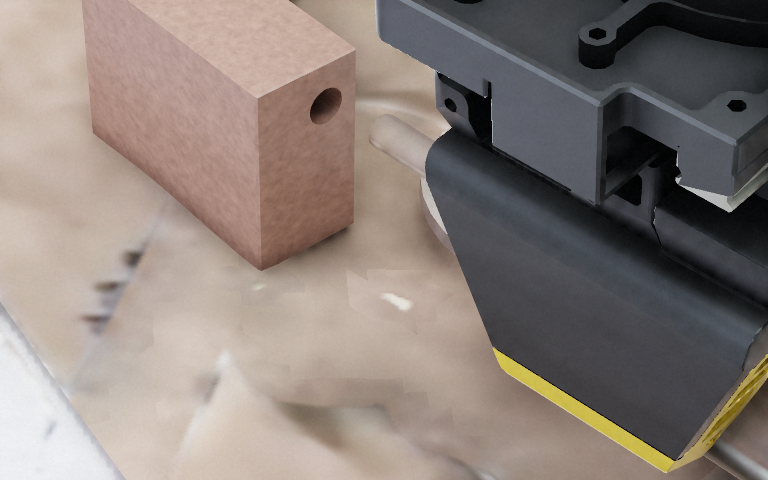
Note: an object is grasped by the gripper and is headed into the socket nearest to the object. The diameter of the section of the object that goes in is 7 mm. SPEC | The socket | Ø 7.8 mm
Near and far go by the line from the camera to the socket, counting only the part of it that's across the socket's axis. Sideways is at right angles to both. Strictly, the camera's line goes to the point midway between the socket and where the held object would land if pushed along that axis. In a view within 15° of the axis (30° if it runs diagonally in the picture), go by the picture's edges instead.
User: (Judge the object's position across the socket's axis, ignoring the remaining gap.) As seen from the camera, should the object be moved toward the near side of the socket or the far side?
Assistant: near

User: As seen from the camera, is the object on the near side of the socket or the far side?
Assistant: far
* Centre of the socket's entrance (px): (325, 106)
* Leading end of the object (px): (380, 129)
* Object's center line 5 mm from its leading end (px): (400, 141)
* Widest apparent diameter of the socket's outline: 42 px
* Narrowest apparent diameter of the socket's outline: 25 px
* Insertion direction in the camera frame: [-0.65, -0.51, 0.56]
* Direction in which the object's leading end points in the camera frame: [-0.74, -0.48, 0.47]
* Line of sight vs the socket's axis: 53°
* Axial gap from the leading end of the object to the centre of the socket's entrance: 7.1 mm
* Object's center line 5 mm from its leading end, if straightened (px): (397, 142)
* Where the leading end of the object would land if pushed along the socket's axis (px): (355, 110)
